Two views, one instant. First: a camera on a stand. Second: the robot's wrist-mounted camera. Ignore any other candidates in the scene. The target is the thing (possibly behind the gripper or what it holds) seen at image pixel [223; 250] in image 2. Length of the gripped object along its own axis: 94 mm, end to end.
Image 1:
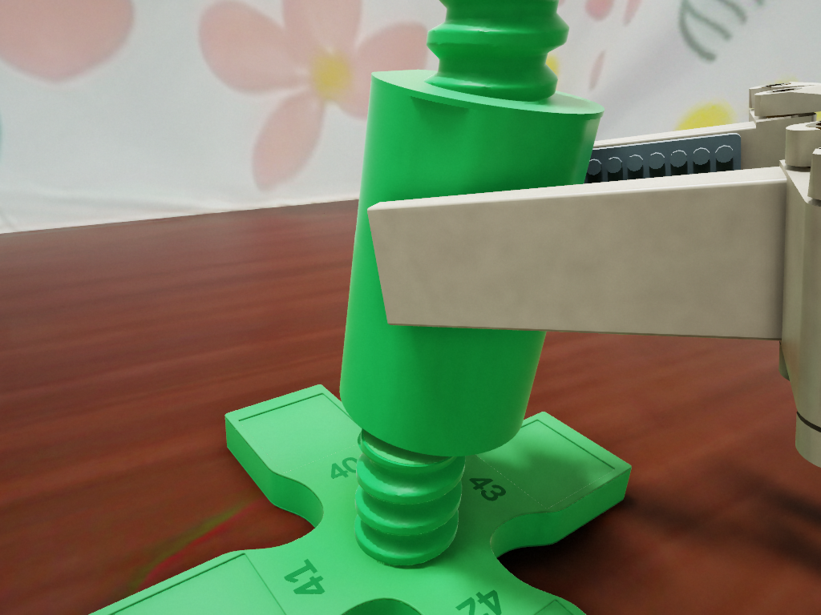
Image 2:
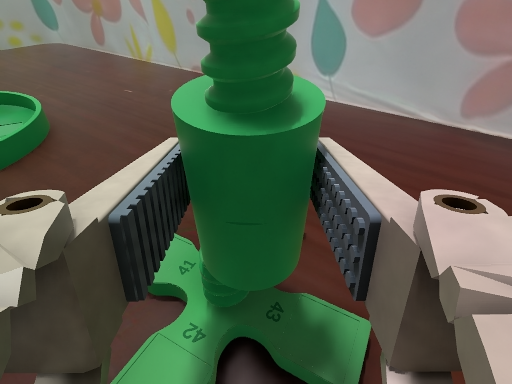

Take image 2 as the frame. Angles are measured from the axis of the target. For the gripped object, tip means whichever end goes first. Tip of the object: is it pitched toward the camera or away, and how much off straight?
Away, 5°
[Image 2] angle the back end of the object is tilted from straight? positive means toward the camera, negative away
+5°
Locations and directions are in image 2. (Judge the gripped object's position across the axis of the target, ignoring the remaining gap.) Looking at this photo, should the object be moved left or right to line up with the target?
It should be moved left.
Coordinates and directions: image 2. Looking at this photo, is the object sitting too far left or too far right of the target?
It's sitting too far right.
